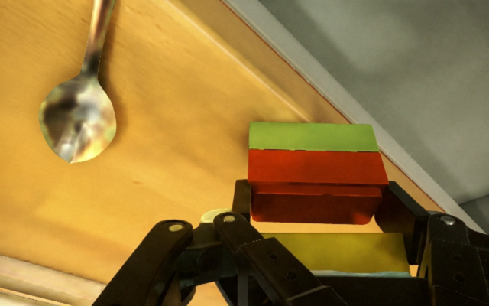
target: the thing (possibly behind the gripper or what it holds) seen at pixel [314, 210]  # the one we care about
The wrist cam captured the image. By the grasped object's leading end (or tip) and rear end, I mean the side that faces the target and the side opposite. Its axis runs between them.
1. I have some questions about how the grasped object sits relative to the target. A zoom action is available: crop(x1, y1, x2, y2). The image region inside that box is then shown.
crop(209, 26, 489, 306)
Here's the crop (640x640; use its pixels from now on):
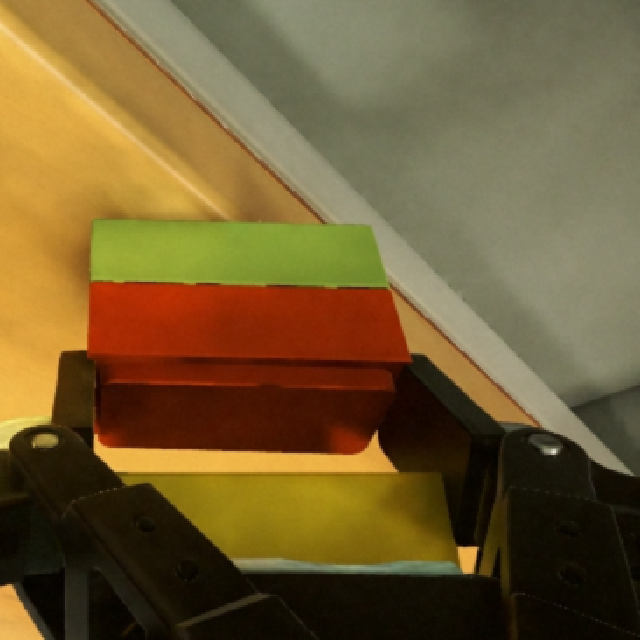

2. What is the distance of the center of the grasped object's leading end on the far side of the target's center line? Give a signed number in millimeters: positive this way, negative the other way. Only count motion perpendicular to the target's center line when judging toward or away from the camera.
0

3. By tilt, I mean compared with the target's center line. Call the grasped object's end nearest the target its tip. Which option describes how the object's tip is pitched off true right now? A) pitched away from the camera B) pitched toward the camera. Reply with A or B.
B

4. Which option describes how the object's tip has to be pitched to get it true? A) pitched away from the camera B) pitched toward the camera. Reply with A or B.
A

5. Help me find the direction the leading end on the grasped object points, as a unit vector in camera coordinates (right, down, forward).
[0.00, -0.92, 0.39]

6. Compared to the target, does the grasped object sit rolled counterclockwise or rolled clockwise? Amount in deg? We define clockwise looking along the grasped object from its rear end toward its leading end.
0°

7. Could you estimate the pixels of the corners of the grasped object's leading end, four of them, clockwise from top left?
(84, 471), (445, 472), (380, 497), (83, 497)

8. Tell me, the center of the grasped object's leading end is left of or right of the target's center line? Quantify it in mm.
0 mm

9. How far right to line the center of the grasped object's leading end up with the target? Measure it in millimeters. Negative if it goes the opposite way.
0

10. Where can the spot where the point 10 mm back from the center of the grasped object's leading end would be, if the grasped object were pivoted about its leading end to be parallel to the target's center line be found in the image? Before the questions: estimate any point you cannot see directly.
(252, 535)

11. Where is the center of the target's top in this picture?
(239, 420)

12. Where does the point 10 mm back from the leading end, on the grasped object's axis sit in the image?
(251, 539)

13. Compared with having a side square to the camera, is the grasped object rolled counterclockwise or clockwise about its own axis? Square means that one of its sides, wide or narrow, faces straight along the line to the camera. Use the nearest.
Clockwise

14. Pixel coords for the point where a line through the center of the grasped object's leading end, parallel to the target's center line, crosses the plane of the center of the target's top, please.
(239, 420)

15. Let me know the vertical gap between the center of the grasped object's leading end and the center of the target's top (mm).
15

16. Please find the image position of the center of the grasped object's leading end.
(246, 485)

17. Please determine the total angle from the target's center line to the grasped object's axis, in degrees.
18
